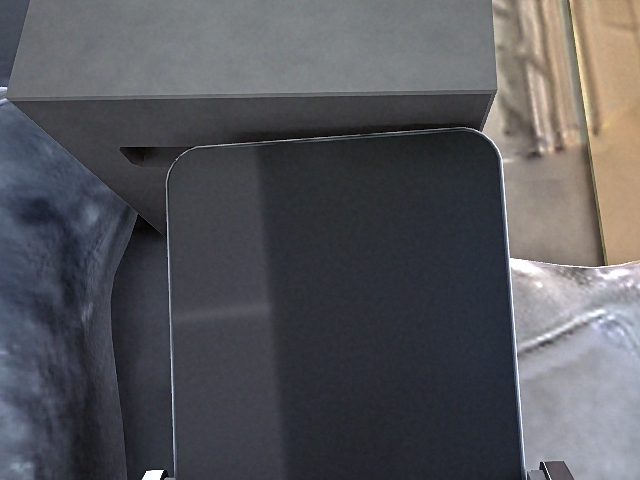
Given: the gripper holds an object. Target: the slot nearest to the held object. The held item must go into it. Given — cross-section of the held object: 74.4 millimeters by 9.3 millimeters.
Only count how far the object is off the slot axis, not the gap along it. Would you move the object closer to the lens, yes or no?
No
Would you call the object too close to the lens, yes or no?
Yes
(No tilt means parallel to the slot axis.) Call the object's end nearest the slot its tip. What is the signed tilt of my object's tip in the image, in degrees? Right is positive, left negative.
-6.3°
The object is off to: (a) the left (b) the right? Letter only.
b
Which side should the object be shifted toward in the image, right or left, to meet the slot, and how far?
Left, 14.5 mm
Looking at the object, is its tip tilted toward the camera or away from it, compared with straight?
toward
